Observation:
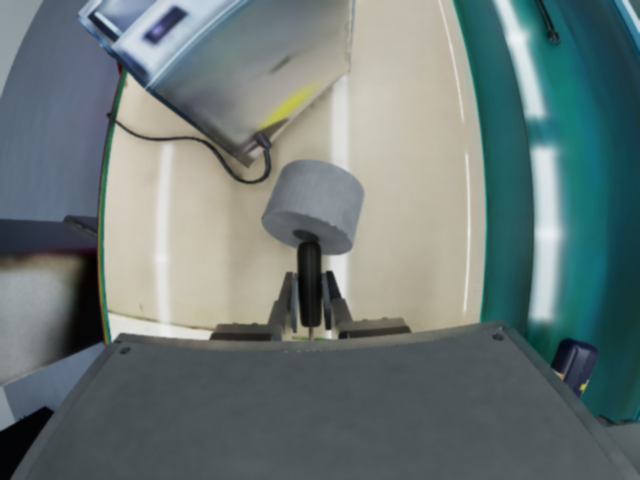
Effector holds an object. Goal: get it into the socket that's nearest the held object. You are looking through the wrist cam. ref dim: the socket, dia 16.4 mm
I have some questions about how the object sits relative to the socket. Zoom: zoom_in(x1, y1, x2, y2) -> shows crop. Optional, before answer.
zoom_in(250, 200, 370, 320)
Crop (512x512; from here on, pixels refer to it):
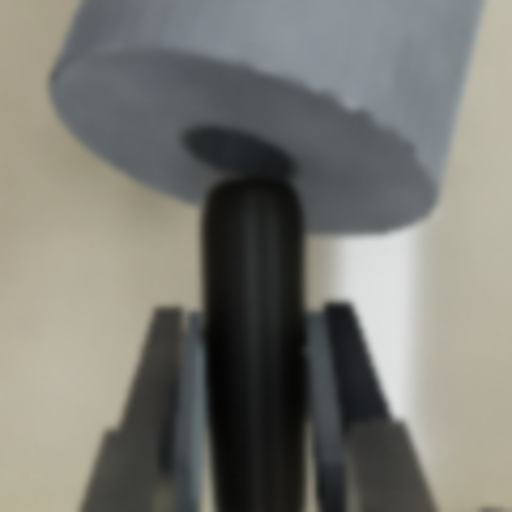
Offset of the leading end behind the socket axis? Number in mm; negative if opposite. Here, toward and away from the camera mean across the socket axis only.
2
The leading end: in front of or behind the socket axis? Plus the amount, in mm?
behind, 2 mm
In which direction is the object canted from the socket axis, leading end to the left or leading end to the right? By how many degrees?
left, 18°
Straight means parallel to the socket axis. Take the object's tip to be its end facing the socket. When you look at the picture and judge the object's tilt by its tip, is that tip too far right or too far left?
The tip is too far left.
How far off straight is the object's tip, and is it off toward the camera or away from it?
11°, toward the camera
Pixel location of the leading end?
[251, 181]
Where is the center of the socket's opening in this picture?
[239, 154]
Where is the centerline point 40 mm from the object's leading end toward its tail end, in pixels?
[257, 451]
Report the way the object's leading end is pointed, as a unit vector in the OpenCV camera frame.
[-0.03, -0.99, 0.16]
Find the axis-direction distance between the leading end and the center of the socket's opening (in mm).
3 mm
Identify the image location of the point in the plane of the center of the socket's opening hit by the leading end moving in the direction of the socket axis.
[256, 165]
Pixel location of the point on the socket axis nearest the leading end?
[233, 170]
